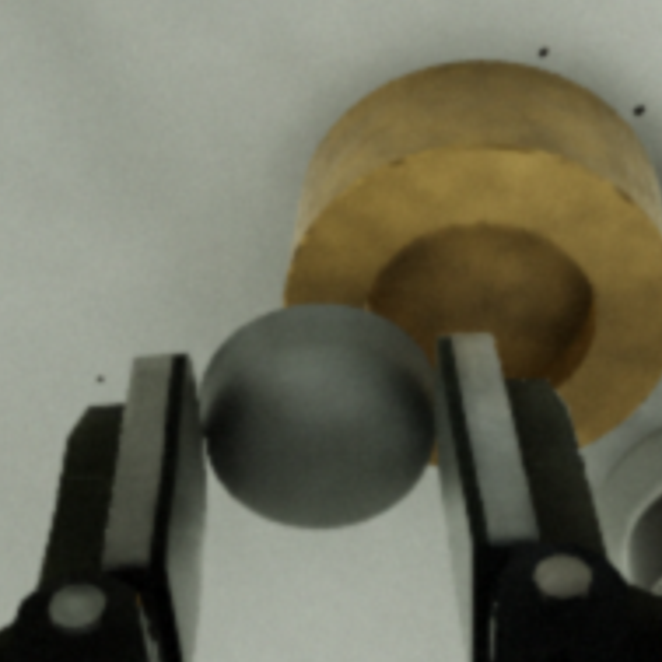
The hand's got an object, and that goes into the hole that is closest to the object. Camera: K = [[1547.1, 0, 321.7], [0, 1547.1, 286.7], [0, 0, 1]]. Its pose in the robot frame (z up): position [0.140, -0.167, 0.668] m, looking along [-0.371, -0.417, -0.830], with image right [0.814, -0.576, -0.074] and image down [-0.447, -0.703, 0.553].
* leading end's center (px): [318, 402]
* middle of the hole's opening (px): [479, 321]
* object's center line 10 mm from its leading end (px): [320, 453]
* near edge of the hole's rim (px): [488, 222]
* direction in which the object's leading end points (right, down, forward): [-0.03, -0.55, 0.84]
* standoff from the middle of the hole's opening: 18.7 mm

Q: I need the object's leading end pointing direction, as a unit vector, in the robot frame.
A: [-0.09, 0.05, -0.99]

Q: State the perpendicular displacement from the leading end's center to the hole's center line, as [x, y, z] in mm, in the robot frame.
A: [16.7, -11.3, 0.0]

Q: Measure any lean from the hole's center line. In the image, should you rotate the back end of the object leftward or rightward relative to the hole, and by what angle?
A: Leftward, 6°

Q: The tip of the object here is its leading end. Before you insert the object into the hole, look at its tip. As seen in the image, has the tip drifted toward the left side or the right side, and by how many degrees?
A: The left side, 6 degrees

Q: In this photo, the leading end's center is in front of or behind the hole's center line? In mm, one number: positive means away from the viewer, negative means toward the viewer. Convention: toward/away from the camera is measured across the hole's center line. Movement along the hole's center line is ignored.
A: 0.7
